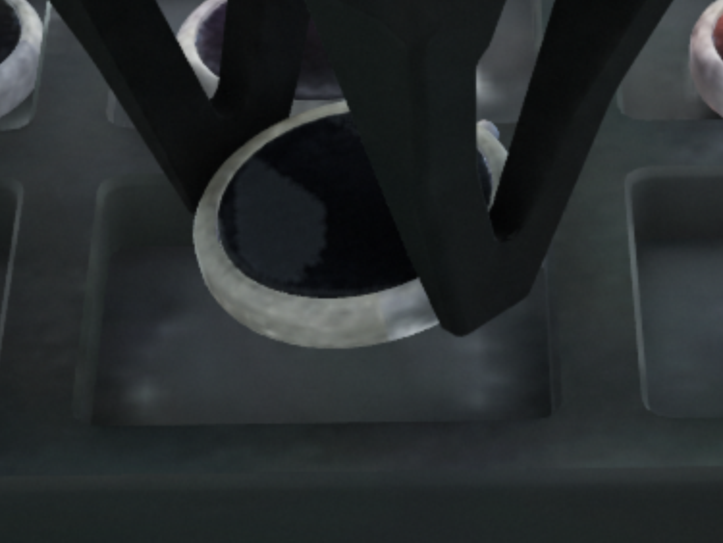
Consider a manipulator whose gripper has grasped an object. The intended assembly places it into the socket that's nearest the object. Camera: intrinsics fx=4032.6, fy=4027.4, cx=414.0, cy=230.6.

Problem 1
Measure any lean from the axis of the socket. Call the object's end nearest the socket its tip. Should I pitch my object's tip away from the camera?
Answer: No.
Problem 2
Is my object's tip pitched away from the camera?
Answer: Yes.
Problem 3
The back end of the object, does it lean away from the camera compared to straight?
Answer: No
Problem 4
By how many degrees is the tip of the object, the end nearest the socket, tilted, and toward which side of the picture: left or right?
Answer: 9° to the right
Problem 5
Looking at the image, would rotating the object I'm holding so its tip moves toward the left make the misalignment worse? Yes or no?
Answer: No
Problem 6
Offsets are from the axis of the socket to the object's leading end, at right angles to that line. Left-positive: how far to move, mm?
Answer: 6 mm
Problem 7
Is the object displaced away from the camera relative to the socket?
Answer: No
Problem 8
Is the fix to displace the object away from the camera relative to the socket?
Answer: Yes
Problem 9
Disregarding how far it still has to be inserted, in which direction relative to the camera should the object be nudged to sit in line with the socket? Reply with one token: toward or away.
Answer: away
